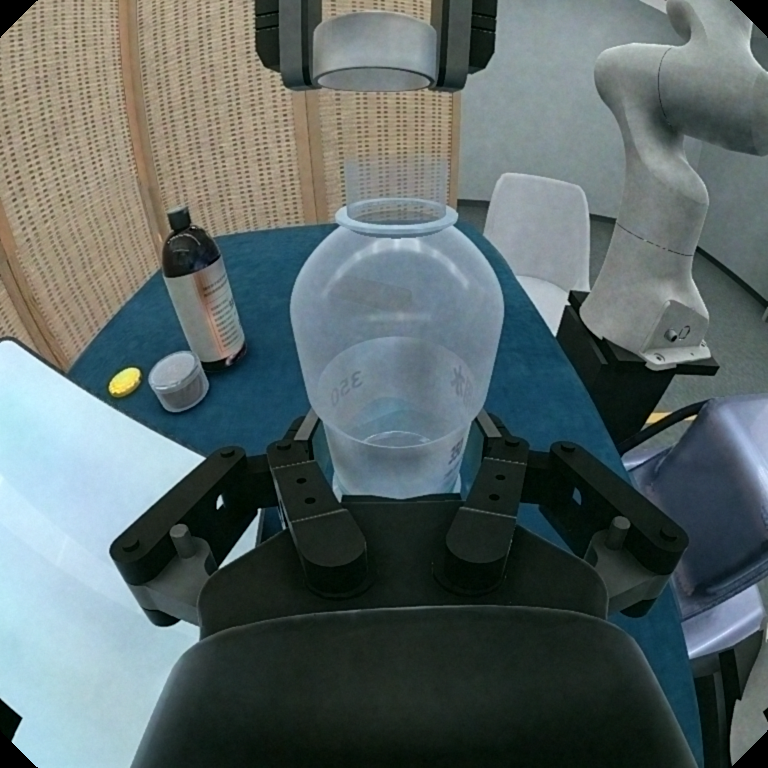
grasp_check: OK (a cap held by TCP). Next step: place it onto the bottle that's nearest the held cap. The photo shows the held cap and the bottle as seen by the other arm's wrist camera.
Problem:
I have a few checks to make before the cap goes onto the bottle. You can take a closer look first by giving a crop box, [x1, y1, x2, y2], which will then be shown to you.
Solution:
[210, 0, 510, 300]
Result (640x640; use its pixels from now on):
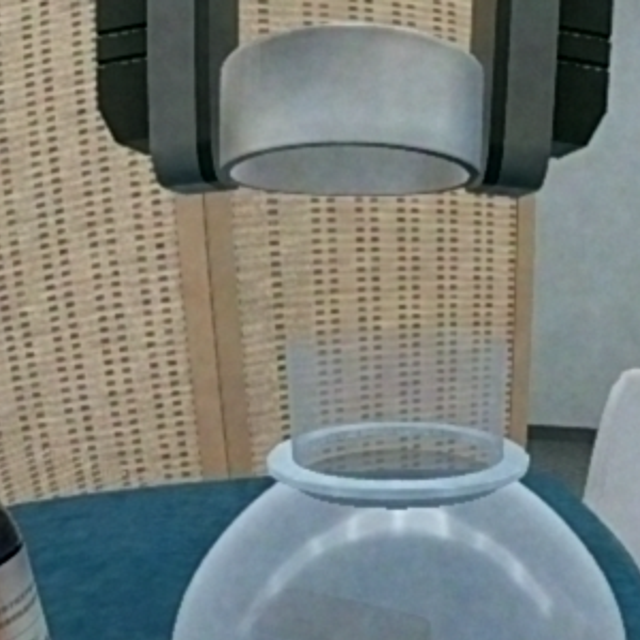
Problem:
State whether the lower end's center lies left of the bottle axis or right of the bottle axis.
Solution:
left
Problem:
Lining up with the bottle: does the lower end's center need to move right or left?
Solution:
right
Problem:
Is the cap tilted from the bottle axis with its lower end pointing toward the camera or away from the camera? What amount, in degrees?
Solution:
8° toward
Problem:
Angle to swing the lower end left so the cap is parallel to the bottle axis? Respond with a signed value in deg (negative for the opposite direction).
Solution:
-3
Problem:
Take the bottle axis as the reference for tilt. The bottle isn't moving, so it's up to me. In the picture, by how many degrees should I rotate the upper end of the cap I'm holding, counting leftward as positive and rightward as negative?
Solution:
3°
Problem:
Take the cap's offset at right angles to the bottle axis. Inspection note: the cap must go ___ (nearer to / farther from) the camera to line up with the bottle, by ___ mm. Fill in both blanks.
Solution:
Nearer to, 7.6 mm
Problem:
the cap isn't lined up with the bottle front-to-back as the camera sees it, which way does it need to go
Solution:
forward, toward the camera
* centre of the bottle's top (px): [397, 449]
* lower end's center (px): [349, 173]
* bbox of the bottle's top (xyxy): [267, 420, 528, 488]
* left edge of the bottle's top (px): [266, 454]
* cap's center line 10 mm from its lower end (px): [351, 100]
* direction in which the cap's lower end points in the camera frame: [-0.02, 0.82, 0.58]
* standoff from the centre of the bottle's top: 34.3 mm
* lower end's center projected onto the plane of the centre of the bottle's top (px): [358, 435]
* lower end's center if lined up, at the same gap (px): [392, 166]
